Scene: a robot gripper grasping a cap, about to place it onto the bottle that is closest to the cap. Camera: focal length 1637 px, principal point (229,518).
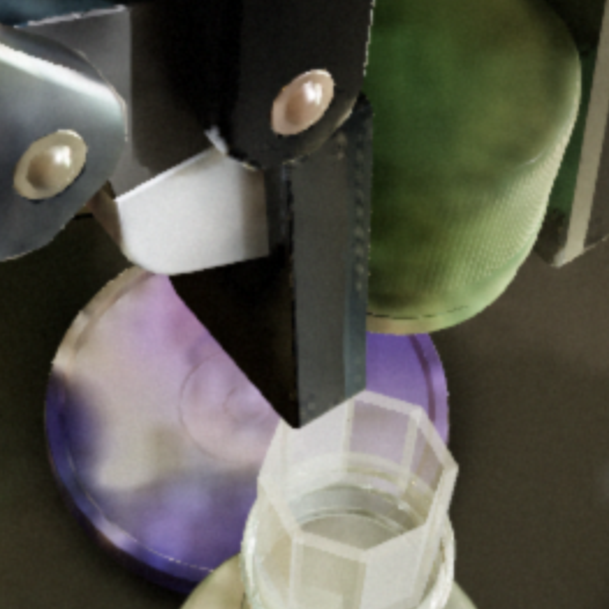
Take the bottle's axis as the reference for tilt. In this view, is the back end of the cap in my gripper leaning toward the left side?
No

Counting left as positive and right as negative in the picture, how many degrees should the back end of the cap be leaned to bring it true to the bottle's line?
2.6°

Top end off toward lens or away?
toward

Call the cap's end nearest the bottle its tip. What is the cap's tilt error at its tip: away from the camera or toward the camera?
The tip is off by 3.5° away from the camera.

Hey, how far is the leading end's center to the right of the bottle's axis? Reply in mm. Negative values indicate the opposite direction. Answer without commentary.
0

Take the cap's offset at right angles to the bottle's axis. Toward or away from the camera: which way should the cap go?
Toward the camera

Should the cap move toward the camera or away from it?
toward
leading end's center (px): (392,215)
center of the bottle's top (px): (358,472)
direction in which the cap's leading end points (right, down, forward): [-0.02, 0.37, 0.93]
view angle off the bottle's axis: 27.4 deg
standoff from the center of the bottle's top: 27 mm
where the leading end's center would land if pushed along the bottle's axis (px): (372,368)
